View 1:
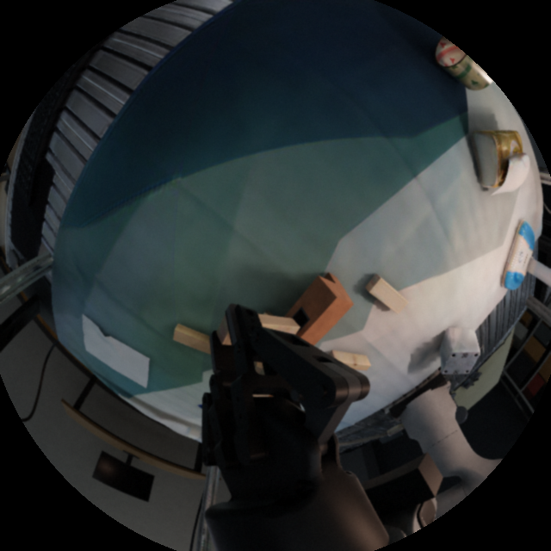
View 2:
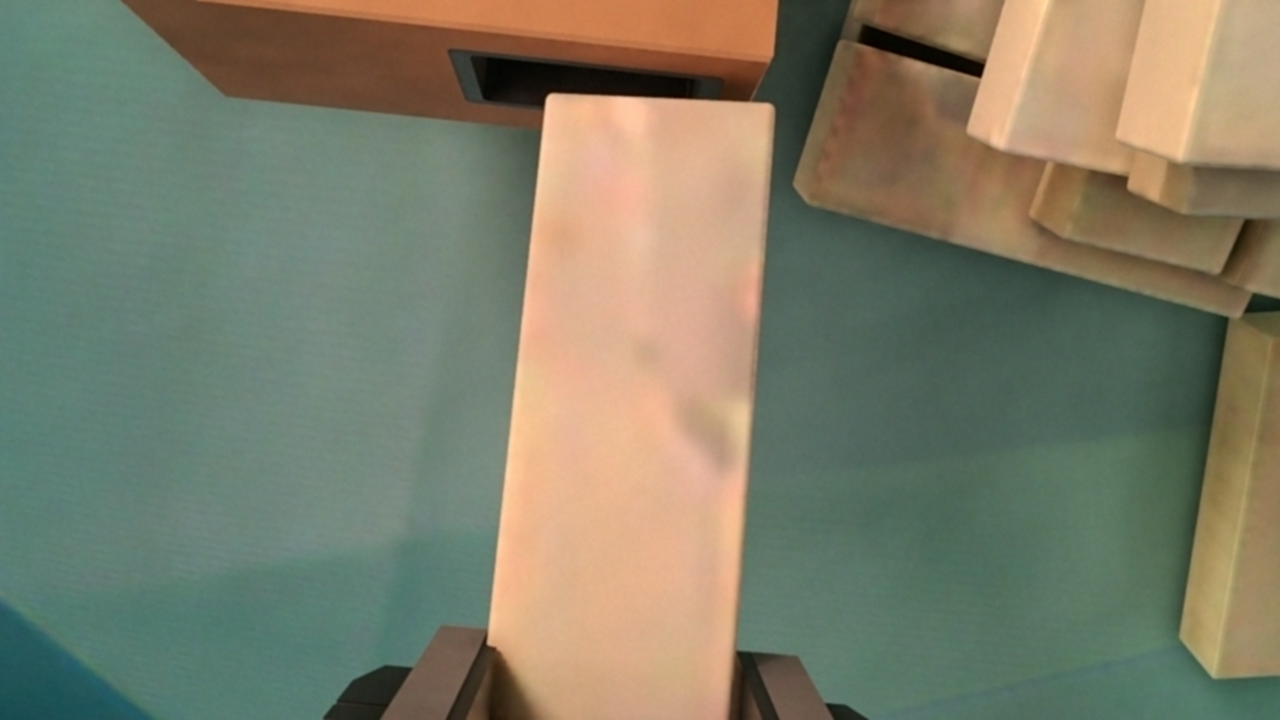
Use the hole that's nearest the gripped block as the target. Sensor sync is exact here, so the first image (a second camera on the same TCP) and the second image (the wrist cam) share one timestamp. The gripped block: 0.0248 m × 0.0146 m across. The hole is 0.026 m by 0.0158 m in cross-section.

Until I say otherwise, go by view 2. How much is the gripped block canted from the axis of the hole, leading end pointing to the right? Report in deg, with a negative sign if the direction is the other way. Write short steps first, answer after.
Leading end at (664, 121)
50 mm back along its center line: (624, 568)
If it were straight, that would be at (623, 564)
The difference has a component of 0.9 px to the left
At about 9.22 px/mm, that's 0.9 / 9.22 = 0.1 mm
Its tail end leans asin(0.1 / 50) = 0° that way
Final answer: 0
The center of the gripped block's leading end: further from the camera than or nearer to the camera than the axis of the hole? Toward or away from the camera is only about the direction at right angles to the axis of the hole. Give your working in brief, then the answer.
View 2: leading end at (664, 121), hole at (586, 90)
View 1: leading end at (290, 332), hole at (296, 323)
Let g be the gap along the axis, d the offset away from view 2's camera, and s the offset to the right in view 2
s ≈ 9.3 mm
In view 2 it looks 2.4 mm out along the axis: 0.95 g + 0.32 d - 0.01 s = 2.4
In view 1 it looks 10.0 mm across the axis (down is positive): -0.64 d + 0.77 s = 10.0
Solving: g = 4.1 mm, d = -4.4 mm
Final answer: nearer
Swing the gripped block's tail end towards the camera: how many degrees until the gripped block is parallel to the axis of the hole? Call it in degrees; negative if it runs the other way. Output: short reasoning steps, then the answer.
If it were straight, the gripped block would be seen about 73° from end-on
It's seen about 68° from end-on
Its tail end leans 73 - 68 = 5° nearer to the camera, so its leading end points further from the camera
Final answer: -5
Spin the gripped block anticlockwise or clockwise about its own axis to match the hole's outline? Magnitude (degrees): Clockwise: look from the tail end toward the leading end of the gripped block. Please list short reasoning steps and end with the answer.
Across its leading end, its midline runs from (557, 116) to (773, 127)
Matched to the hole, that would run from (555, 110) to (772, 133)
So it's rolled about 9° anticlockwise
Final answer: clockwise, 9°
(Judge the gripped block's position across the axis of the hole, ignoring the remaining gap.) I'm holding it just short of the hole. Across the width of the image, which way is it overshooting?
To the right.
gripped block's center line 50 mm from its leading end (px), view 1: (250, 329)
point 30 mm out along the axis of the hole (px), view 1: (274, 319)
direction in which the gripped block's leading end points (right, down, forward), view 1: [0.71, 0.23, 0.66]
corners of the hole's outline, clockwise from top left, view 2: (468, 54), (703, 79), (689, 122), (483, 100)
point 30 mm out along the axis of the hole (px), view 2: (562, 342)
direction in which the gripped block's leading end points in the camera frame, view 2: [0.09, -0.98, 0.15]
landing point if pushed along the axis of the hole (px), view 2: (667, 86)
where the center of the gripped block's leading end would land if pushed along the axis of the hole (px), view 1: (293, 332)
